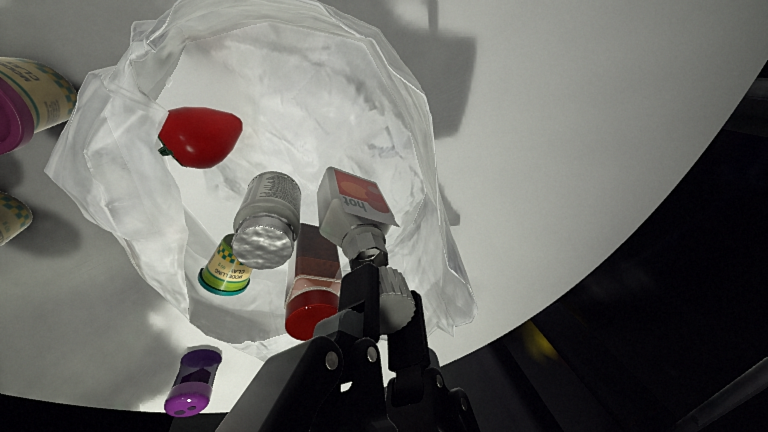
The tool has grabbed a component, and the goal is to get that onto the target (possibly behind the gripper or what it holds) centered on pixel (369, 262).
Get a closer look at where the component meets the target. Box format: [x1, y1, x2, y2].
[300, 200, 450, 350]
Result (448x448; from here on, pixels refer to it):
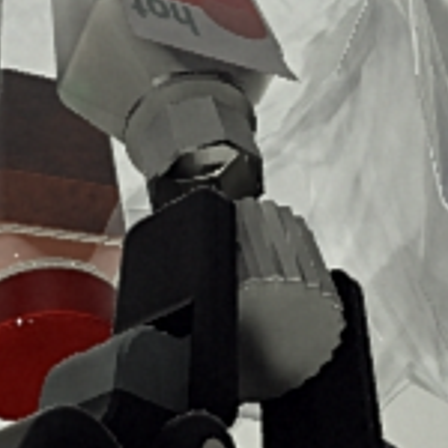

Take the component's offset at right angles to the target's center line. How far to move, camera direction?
5 mm away from the camera.

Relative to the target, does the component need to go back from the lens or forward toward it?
Back from the lens, 5 mm.

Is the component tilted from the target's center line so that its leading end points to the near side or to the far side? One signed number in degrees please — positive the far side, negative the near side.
2
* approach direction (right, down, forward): [-0.25, -0.53, 0.81]
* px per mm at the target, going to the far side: 3.3
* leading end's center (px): (230, 264)
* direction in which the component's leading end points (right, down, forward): [-0.24, -0.50, 0.83]
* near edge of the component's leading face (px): (211, 202)
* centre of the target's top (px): (207, 188)
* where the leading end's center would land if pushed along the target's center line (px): (202, 171)
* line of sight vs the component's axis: 48 degrees
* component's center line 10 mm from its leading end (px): (242, 306)
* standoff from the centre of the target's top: 27 mm
